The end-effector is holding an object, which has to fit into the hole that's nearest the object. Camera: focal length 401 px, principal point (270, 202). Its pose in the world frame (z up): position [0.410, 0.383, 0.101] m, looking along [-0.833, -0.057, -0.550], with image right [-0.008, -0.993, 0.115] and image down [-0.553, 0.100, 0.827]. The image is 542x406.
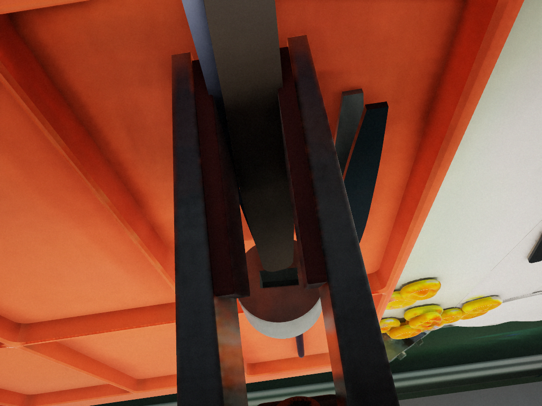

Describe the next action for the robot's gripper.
Turn the object 9° clockwise, as seen from its rear end. Then guide it straight in.
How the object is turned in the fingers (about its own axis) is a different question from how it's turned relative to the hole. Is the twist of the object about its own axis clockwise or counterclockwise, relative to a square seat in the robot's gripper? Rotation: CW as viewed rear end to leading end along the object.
Counterclockwise
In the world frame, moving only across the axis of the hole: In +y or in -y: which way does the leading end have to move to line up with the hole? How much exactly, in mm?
0 mm
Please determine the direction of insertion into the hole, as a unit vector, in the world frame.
[-1.00, -0.08, 0.00]
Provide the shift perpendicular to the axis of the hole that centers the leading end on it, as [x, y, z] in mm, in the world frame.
[0.0, 0.5, 0.0]
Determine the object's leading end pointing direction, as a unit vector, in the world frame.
[-1.00, -0.09, 0.01]
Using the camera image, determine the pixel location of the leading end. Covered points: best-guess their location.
(278, 265)
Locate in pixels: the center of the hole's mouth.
(278, 277)
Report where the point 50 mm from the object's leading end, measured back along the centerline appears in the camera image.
(259, 171)
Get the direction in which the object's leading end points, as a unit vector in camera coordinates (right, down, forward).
[0.09, 0.55, 0.83]
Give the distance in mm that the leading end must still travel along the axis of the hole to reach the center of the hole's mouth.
10 mm
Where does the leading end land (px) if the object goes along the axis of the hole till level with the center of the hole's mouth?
(280, 277)
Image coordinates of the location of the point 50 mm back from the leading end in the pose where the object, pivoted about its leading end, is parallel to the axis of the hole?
(261, 172)
